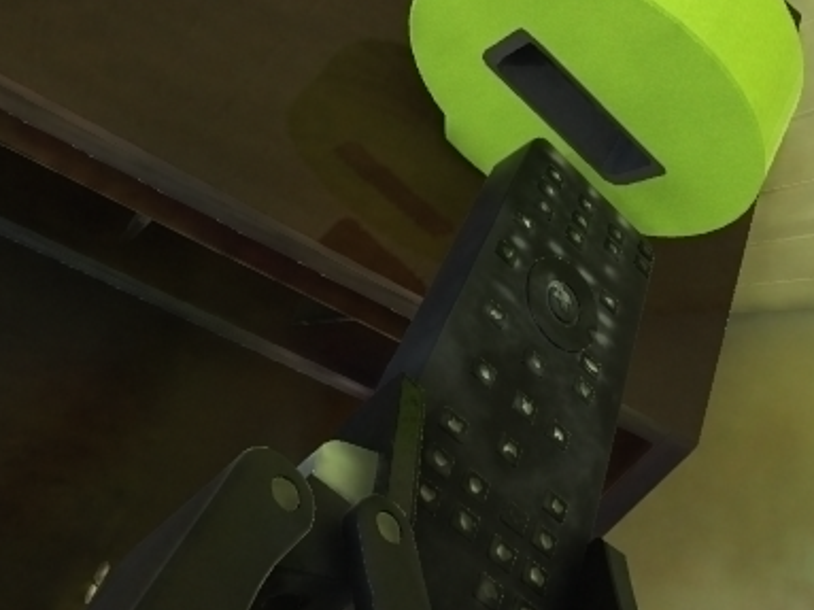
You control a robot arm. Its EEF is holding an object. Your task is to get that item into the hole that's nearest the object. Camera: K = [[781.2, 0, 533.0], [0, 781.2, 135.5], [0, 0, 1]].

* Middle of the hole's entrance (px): x=572, y=113
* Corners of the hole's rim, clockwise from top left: x=491, y=64, x=531, y=40, x=654, y=163, x=607, y=177
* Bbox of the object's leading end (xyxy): [497, 133, 654, 269]
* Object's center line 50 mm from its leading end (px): x=534, y=317
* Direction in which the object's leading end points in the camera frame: [0.28, -0.57, 0.78]
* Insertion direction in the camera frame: [0.48, -0.71, 0.51]
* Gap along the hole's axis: 26 mm
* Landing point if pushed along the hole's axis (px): x=609, y=148
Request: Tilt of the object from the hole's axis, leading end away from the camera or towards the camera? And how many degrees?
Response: Away, 20.0°
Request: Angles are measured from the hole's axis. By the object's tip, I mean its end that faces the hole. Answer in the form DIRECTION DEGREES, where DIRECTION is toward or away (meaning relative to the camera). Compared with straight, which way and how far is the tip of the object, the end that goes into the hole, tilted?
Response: away 20.0
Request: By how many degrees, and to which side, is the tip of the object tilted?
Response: 6.3° to the left
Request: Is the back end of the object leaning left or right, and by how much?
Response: Right, 6.3°
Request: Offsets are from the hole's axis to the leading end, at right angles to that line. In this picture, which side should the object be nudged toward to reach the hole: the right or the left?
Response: It should be nudged toward the left.
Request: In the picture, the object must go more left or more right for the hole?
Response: More left
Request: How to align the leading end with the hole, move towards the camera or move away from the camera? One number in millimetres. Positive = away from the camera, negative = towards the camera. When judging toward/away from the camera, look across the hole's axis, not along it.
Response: -6
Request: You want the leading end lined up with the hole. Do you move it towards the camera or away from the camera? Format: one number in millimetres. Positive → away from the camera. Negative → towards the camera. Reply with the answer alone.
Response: -6
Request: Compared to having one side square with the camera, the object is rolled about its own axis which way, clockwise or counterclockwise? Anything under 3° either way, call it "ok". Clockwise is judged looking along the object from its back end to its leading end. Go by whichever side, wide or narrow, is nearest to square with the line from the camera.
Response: Clockwise
